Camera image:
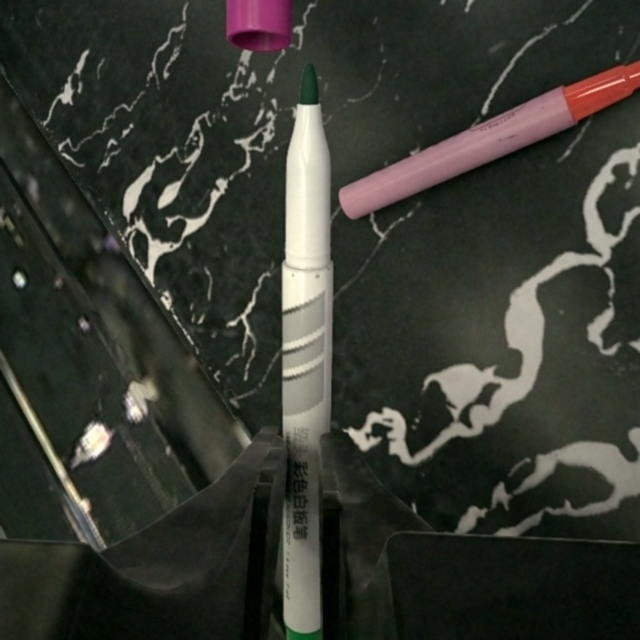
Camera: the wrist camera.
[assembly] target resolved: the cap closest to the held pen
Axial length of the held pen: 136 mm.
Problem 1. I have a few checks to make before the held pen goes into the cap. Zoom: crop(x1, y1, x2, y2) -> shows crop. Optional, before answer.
crop(170, 0, 440, 270)
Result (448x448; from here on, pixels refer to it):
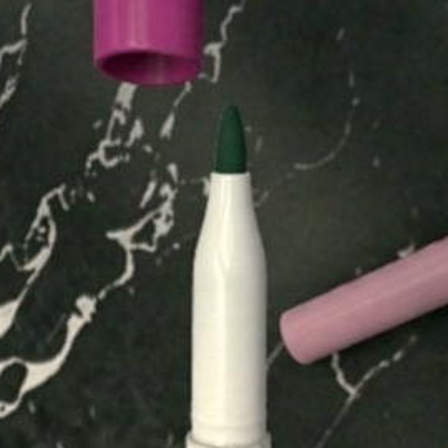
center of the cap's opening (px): (148, 68)
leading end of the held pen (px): (231, 104)
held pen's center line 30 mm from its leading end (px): (229, 384)
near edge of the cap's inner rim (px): (146, 52)
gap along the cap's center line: 2.1 mm
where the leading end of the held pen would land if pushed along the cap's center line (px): (231, 83)
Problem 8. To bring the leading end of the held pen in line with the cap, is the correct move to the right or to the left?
left
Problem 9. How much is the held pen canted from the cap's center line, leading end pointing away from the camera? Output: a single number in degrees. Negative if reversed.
-19
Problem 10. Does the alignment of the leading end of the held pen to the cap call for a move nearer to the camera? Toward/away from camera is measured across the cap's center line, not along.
yes
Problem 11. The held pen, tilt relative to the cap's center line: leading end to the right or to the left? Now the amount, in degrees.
left, 1°
